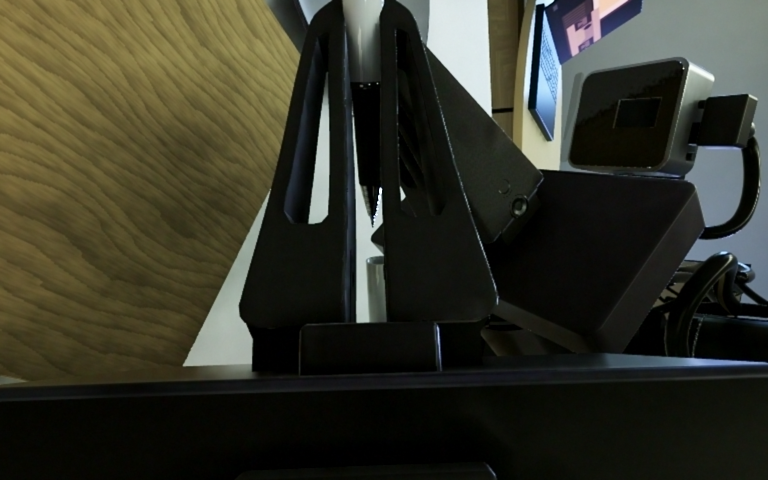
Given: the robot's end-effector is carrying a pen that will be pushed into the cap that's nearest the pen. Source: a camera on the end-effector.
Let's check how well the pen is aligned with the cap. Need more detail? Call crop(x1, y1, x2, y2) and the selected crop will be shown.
crop(220, 120, 450, 350)
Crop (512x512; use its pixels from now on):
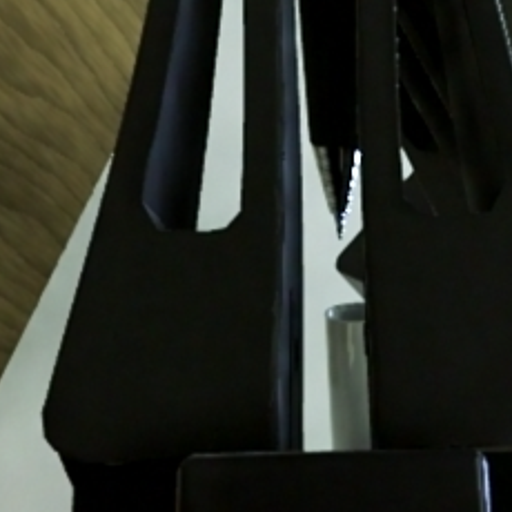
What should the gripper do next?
Swing the pen's rear end 9 degrees away from the camera, pivoting on its leading end. Move the pen 1.8 mm right and 8.5 mm away from the camera. Then guide it straight in.
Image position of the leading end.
(340, 240)
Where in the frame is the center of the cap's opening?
(357, 312)
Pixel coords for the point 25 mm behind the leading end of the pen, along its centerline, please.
(331, 33)
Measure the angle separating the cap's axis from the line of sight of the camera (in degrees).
72 degrees
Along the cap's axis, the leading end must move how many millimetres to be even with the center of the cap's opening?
12.2 mm
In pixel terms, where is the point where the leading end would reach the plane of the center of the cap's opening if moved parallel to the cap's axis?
(344, 333)
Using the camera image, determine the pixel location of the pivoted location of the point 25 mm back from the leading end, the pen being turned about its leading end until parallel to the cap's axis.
(330, 29)
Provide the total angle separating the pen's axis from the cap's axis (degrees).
9 degrees
